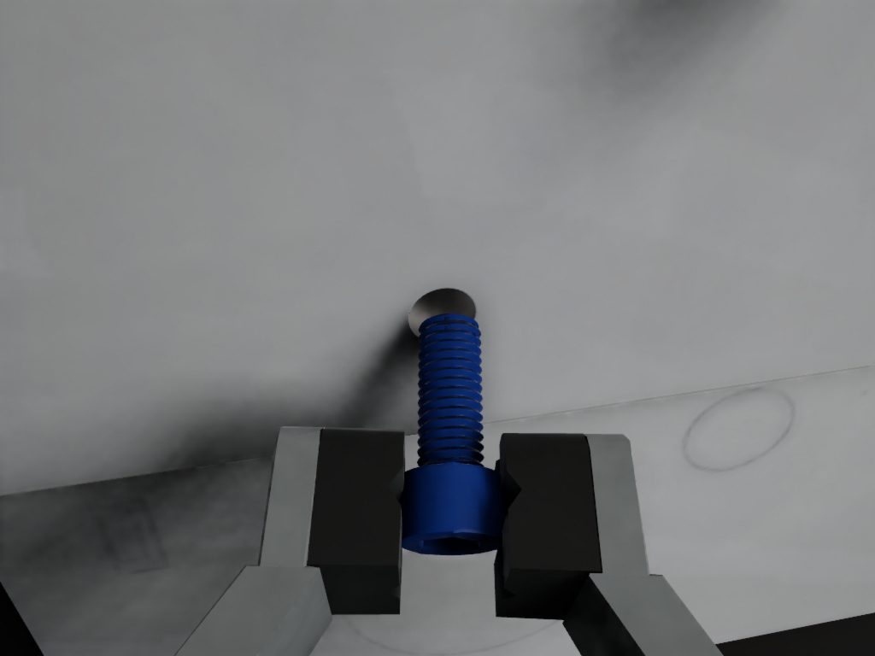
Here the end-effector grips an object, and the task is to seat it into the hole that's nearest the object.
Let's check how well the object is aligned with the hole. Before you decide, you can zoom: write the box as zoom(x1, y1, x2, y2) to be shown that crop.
zoom(350, 210, 670, 530)
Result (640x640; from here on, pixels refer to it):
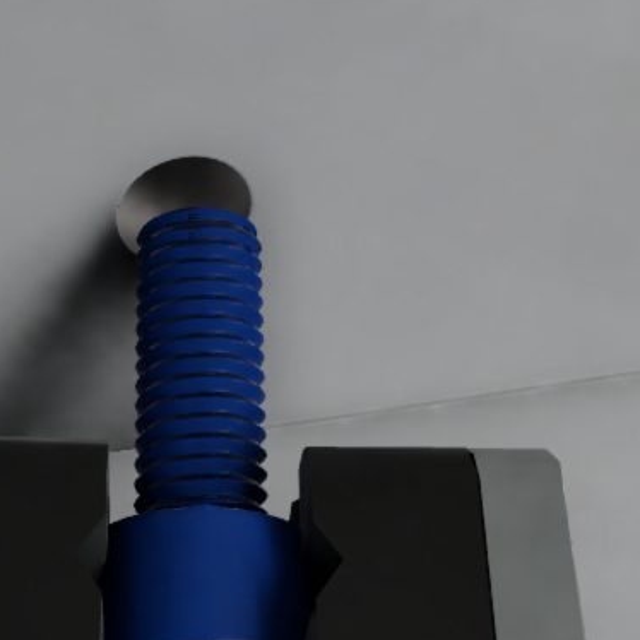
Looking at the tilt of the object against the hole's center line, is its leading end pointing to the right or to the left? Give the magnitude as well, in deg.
16° right
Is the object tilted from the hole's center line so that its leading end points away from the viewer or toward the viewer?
toward
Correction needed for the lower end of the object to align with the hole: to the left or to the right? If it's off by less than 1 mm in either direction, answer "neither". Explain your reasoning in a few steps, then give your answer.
Leading end at (199, 236), hole at (184, 213)
Gap along the axis ≈ 2.9 mm
Pushed straight in, it lands at (189, 209)
Its miss has a component of 6.4 px to the right
Scale that way ≈ 14.88 px/mm
Offset = 6.4 / 14.88 = 0.4 mm
Final answer: neither
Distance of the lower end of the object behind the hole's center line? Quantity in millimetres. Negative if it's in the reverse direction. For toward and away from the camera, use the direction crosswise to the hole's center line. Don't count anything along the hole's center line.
-0.2
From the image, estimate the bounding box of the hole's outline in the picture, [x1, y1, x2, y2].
[118, 159, 249, 264]
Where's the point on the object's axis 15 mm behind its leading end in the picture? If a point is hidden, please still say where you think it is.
(200, 453)
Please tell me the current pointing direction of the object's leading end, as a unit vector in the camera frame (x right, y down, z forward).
[0.00, -0.89, 0.45]
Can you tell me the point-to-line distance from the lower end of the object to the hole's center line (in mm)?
0.5
